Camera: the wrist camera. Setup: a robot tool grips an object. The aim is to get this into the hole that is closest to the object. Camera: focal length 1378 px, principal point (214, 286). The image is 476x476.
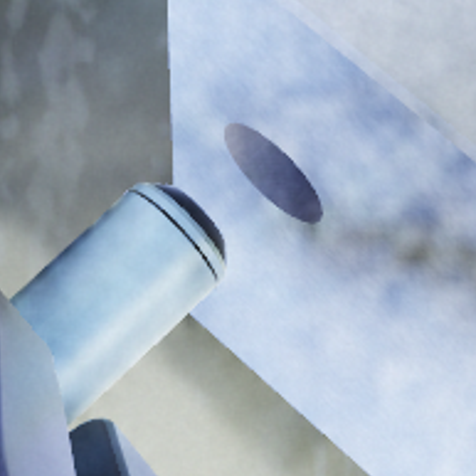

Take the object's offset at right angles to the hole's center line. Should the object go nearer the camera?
No
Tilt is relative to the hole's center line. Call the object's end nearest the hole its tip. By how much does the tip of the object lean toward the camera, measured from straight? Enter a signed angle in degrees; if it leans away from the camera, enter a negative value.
3°
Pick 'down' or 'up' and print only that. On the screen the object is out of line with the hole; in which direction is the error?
up
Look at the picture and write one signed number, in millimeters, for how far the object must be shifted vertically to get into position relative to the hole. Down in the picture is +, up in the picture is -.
+1.7 mm
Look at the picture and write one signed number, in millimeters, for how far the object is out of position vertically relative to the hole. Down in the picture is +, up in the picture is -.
-1.7 mm
